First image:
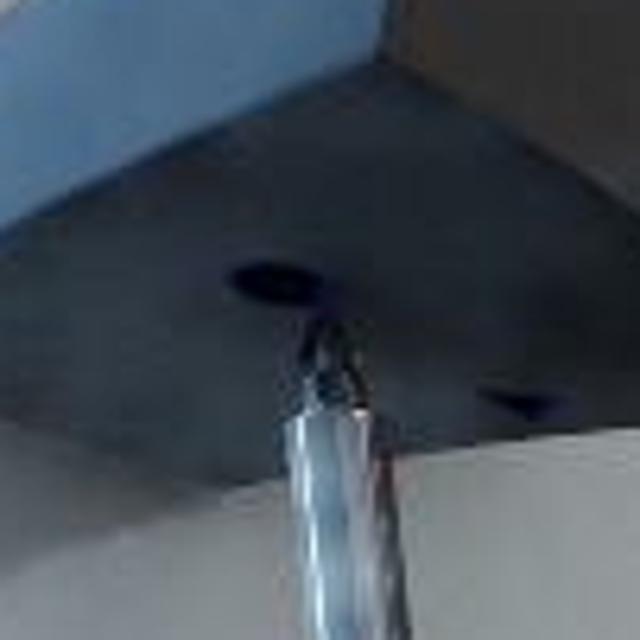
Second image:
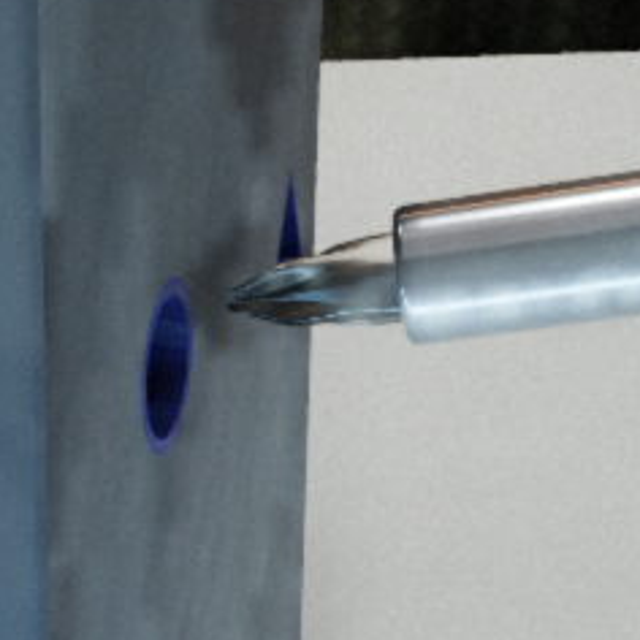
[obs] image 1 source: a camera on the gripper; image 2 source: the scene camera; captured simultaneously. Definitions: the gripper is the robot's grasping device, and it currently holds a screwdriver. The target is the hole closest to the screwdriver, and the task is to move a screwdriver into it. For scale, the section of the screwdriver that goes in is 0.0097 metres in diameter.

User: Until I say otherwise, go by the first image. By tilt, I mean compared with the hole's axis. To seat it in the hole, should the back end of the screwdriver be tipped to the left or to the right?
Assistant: left
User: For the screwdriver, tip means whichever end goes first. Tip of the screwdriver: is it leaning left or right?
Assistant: Left.
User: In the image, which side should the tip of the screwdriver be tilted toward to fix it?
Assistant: Right
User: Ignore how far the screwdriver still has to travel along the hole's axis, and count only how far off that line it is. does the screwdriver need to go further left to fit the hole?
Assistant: yes
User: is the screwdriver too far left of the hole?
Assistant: no
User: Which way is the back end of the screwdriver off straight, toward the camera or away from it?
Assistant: Toward the camera, by 3°.
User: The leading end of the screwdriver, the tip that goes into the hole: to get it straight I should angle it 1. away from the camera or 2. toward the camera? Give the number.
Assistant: 2
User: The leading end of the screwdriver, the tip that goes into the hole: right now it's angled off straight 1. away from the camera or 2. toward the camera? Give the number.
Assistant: 1
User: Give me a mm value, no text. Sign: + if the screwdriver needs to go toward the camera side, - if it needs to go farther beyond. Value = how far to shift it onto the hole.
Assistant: -2.6
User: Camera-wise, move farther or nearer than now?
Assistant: Farther
